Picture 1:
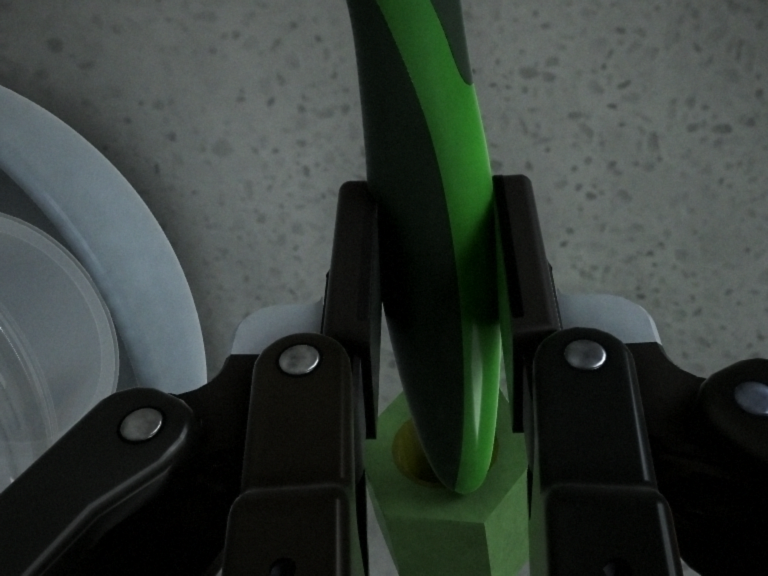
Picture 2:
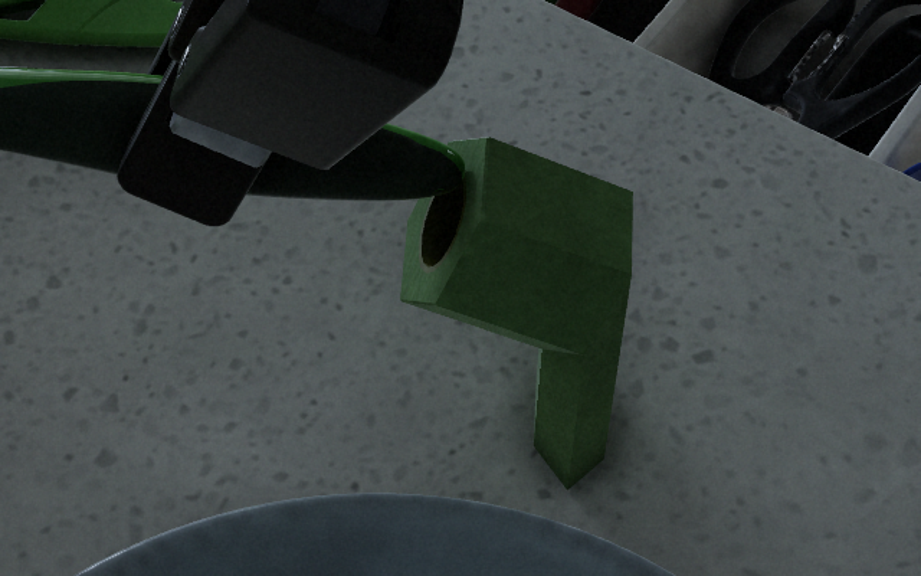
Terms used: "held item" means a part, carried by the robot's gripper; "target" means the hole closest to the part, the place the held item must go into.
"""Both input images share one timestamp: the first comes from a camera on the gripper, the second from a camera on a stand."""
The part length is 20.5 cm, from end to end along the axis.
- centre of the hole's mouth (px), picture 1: (444, 446)
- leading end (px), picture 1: (465, 488)
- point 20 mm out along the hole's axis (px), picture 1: (433, 384)
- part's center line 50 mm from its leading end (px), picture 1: (434, 255)
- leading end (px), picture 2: (465, 172)
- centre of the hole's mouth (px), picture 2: (442, 220)
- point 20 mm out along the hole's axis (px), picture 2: (349, 186)
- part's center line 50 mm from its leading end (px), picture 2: (202, 137)
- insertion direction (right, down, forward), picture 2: [0.88, 0.30, 0.37]
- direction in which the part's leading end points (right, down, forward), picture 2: [0.98, 0.12, 0.17]
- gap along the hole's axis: 0.5 mm
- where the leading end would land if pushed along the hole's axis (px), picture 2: (467, 173)
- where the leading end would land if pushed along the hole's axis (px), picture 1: (465, 489)
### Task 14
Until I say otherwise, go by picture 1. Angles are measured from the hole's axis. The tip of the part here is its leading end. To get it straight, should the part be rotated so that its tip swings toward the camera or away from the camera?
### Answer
Away from the camera
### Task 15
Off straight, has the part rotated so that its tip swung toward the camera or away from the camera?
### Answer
Toward the camera
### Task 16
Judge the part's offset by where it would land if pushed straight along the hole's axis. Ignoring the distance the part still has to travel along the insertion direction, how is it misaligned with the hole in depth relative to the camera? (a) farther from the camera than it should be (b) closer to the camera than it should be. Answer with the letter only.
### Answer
b
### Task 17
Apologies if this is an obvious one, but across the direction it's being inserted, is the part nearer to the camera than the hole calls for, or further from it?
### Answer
nearer
